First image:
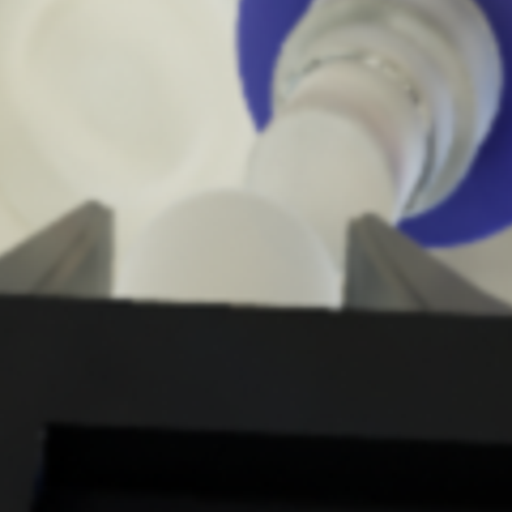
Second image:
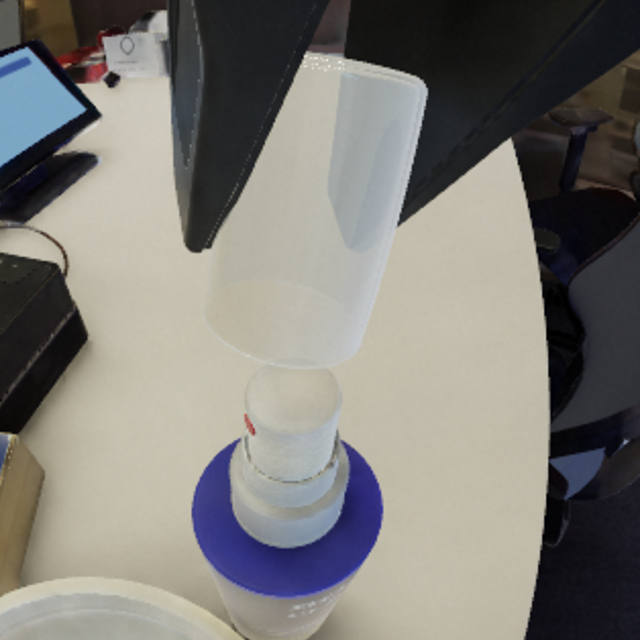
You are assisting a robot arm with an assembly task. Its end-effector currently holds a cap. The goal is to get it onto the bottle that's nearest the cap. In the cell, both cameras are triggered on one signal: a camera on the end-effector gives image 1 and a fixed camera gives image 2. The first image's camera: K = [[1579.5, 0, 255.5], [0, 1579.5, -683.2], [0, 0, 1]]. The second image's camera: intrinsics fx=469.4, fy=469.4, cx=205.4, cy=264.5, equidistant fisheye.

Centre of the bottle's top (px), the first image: (318, 194)
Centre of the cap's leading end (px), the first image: (227, 314)
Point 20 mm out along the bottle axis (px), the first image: (270, 272)
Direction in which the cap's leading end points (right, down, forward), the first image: [0.00, 0.26, 0.97]
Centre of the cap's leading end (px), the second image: (283, 318)
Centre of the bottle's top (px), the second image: (293, 392)
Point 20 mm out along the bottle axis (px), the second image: (296, 310)
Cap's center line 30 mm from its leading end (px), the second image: (329, 93)
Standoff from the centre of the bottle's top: 22.6 mm
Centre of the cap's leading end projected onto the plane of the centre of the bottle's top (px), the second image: (282, 413)
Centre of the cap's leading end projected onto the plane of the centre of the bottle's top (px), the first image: (287, 220)
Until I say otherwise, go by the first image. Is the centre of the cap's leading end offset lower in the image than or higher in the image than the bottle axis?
Lower
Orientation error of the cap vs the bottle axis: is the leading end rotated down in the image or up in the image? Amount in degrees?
Down, 6.7°
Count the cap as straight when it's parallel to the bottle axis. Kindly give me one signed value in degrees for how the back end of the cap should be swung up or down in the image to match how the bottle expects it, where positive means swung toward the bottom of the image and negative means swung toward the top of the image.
+6.7°
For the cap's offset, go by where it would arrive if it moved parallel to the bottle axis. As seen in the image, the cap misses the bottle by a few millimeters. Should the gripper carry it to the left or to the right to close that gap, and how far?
To the right, 3.5 mm
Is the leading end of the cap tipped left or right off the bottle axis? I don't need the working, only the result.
Left
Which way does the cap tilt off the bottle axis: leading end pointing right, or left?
Left
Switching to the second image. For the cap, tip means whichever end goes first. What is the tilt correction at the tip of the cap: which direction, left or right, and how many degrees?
Right, 11.4°
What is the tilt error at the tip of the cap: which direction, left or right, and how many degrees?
Left, 11.4°
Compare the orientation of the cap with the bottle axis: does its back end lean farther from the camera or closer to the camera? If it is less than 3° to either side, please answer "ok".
Farther
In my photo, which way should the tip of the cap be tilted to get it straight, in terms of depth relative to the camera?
Away from the camera
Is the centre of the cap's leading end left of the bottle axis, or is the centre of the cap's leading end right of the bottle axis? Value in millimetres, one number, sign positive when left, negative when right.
1.8
